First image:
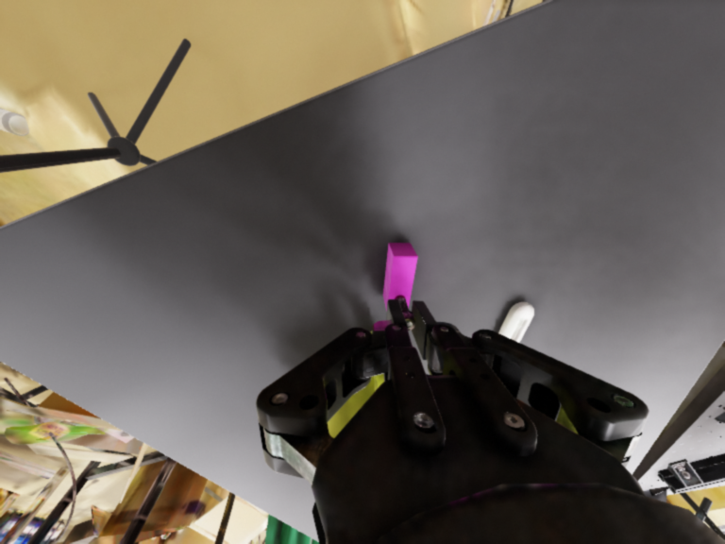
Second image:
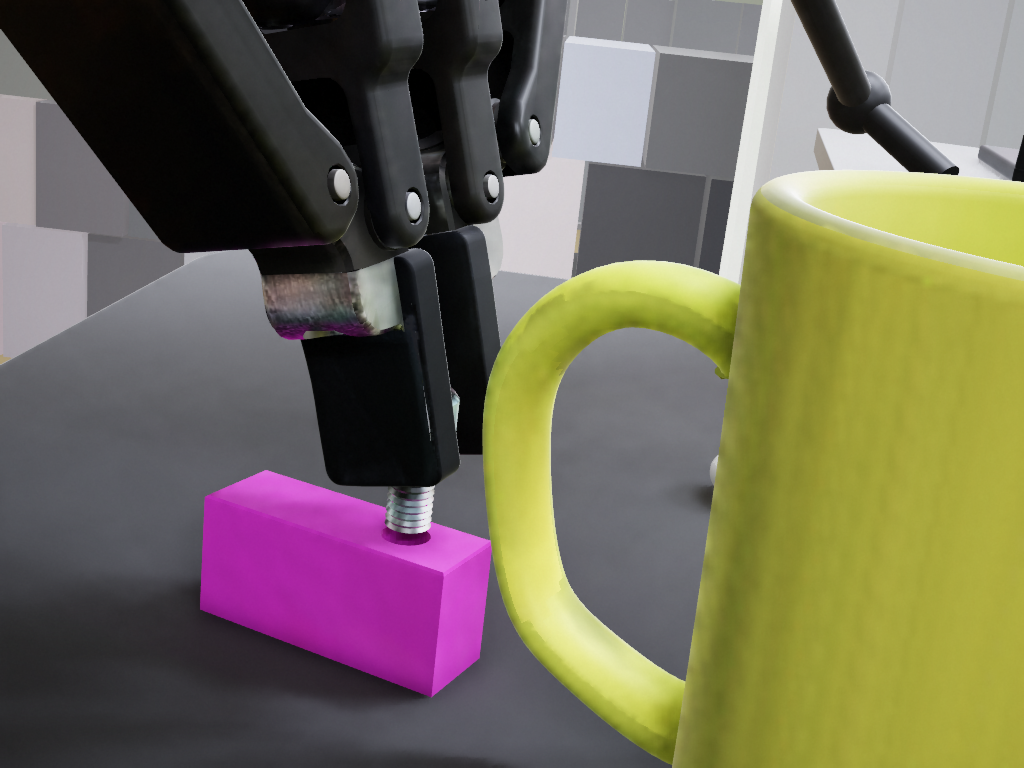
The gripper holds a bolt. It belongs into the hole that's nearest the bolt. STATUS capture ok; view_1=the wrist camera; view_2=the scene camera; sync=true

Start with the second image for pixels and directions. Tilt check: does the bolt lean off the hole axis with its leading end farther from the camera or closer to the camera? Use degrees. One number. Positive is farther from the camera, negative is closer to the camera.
2
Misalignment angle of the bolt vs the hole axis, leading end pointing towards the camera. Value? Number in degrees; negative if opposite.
-2
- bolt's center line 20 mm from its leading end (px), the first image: (405, 320)
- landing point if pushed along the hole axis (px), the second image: (406, 535)
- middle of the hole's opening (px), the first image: (399, 299)
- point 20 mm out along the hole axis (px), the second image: (415, 424)
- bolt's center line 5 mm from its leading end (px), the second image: (410, 496)
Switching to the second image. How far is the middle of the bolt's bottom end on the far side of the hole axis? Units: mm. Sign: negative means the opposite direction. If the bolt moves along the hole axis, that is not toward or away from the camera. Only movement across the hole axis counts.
0.1
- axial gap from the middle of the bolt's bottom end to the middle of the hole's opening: 2.2 mm
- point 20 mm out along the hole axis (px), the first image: (405, 317)
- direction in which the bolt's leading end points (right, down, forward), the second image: [-0.12, 0.94, 0.32]
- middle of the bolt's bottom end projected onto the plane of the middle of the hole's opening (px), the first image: (400, 299)
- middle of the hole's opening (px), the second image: (405, 535)
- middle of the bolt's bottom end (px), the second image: (407, 523)
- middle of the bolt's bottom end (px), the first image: (400, 301)
